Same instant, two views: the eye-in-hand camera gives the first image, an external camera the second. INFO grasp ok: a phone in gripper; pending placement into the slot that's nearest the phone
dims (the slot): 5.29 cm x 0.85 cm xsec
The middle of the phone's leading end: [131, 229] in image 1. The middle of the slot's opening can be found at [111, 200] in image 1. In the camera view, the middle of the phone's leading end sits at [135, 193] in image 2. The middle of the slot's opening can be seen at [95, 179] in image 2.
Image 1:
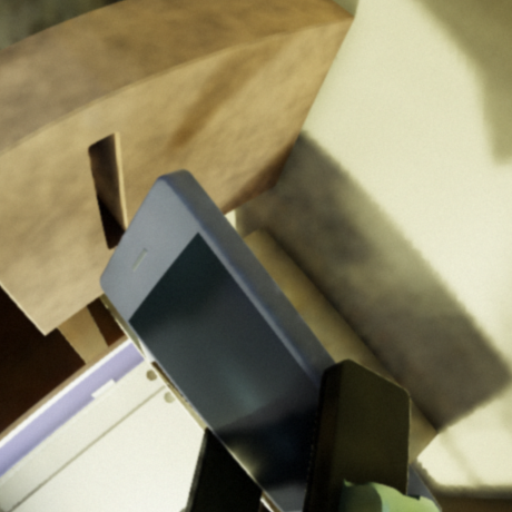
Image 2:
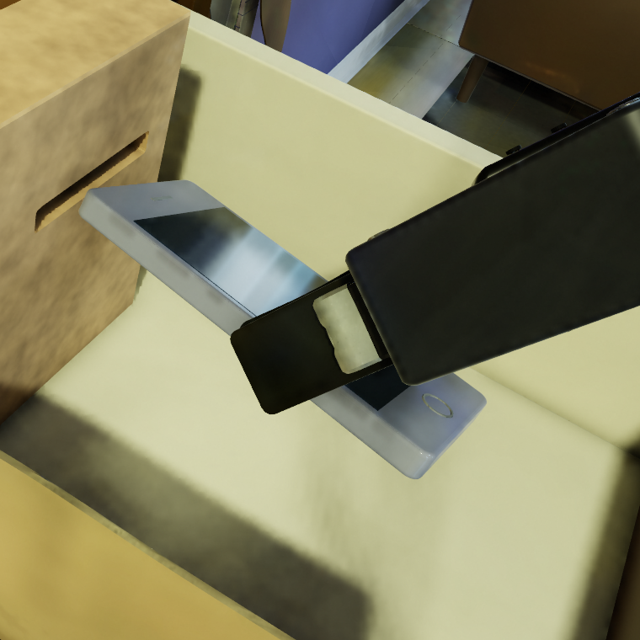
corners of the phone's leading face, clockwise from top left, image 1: [159, 171], [183, 163], [114, 269], [95, 280]
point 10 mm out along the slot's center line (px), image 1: [130, 225]
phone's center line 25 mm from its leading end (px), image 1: [187, 303]
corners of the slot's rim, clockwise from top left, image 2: [36, 210], [149, 129], [145, 152], [34, 234]
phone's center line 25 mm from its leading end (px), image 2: [200, 242]
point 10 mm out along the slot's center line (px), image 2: [123, 195]
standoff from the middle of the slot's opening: 12.3 mm
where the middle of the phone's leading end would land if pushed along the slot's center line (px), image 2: [100, 173]
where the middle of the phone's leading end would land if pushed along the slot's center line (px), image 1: [108, 198]
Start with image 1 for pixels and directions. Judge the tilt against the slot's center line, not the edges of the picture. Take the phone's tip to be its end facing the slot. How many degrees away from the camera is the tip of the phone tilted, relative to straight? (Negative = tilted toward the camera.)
-9°
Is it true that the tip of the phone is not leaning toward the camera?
No
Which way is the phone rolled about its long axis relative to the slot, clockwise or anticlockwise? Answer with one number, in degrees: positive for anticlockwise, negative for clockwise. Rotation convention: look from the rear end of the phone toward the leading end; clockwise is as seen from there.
-22
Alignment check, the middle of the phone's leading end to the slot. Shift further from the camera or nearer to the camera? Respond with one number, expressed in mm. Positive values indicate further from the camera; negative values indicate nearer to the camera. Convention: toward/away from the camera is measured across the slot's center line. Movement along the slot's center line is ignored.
2.3
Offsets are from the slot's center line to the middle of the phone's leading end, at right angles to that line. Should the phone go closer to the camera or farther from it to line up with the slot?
Farther
